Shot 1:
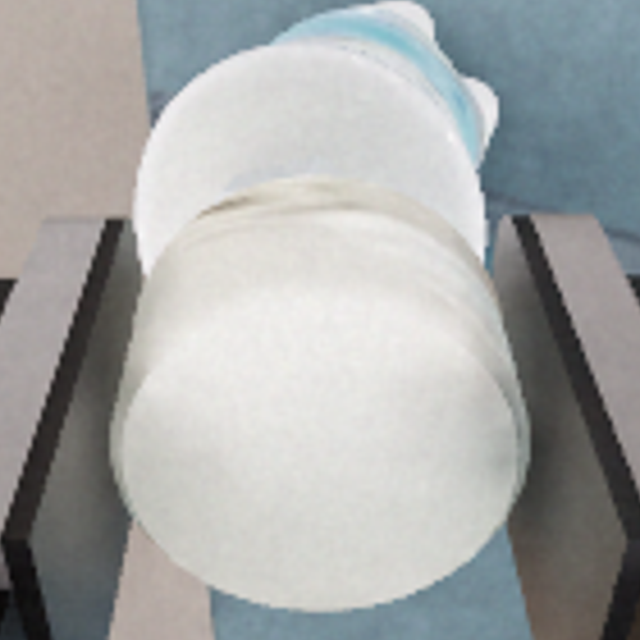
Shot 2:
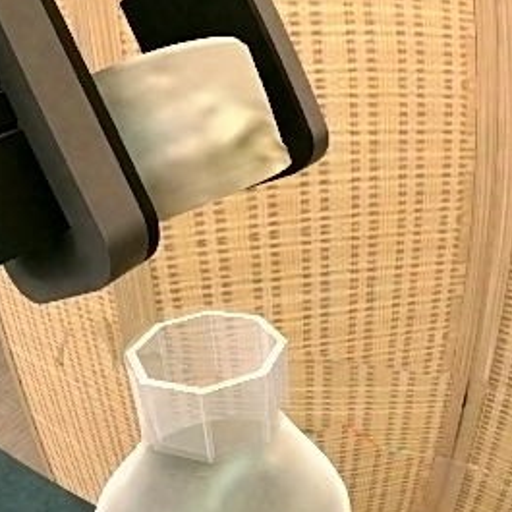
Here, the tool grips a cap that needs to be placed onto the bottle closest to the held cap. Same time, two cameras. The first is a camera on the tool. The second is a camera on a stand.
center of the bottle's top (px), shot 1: (289, 289)
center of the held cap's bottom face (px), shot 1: (317, 345)
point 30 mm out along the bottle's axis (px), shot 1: (257, 386)
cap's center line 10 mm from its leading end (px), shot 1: (317, 413)
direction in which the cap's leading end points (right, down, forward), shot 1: [0.03, -0.51, 0.86]
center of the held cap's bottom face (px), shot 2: (175, 198)
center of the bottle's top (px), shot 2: (205, 346)
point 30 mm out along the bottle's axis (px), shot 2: (181, 159)
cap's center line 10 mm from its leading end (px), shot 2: (148, 127)
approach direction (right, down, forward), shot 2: [0.11, 0.86, 0.50]
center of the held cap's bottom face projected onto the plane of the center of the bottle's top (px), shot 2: (198, 364)
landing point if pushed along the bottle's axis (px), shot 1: (332, 270)
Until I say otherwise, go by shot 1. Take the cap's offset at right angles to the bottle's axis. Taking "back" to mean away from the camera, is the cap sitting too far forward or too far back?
too far forward
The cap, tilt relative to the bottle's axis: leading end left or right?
left
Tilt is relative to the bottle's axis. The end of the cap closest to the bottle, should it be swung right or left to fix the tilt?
It should be swung right.
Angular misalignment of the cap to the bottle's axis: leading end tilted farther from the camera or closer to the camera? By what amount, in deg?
12° closer
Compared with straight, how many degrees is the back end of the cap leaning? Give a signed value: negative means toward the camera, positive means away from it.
+12°
